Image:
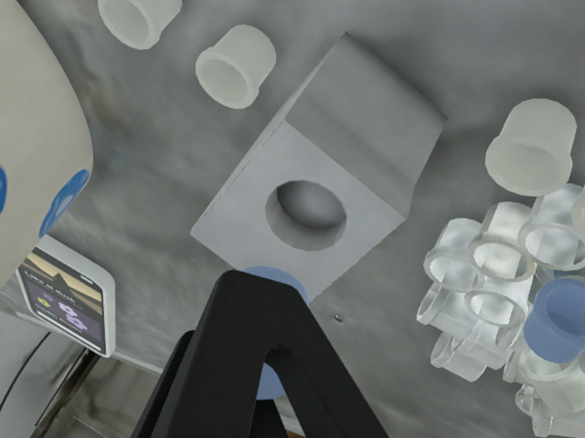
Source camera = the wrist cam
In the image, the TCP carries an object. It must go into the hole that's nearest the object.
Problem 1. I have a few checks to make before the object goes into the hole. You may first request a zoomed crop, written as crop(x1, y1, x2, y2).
crop(150, 60, 460, 370)
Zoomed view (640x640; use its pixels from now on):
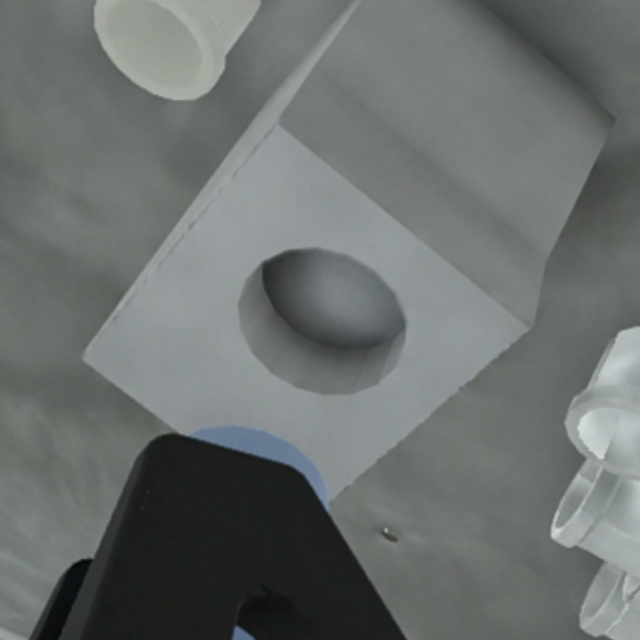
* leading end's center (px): (242, 490)
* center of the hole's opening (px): (321, 324)
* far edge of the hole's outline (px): (292, 386)
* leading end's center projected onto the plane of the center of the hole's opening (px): (329, 300)
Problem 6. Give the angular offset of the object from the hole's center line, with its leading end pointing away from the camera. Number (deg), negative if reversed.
0
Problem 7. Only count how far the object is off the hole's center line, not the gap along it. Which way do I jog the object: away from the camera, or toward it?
away
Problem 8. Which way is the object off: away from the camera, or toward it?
toward
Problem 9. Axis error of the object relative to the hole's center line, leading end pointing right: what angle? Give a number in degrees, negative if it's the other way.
-6
